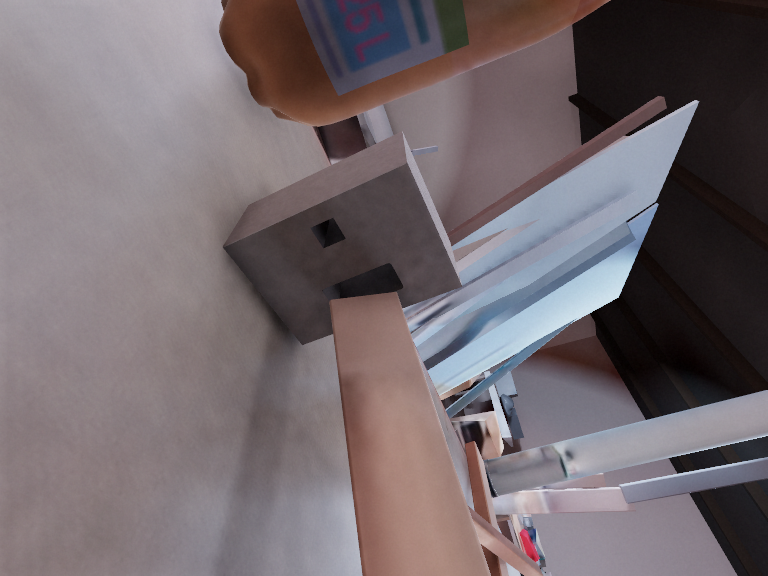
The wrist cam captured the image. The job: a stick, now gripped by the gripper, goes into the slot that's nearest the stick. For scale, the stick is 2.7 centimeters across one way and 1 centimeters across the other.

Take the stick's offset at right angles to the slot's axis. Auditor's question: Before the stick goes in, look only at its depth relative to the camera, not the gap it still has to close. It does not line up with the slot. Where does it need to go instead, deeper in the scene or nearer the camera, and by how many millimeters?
Nearer the camera, 5.0 mm
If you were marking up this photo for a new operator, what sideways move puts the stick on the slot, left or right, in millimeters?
Left, 0.9 mm
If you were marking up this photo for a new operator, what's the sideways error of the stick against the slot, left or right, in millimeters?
Right, 0.9 mm
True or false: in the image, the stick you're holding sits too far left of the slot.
False
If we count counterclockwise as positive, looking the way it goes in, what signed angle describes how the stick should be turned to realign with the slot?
24°
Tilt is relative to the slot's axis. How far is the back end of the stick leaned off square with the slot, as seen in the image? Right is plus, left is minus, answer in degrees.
10°
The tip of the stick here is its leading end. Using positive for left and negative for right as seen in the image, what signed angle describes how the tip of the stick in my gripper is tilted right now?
10°
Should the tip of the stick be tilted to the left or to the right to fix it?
The tip should be tilted to the right.
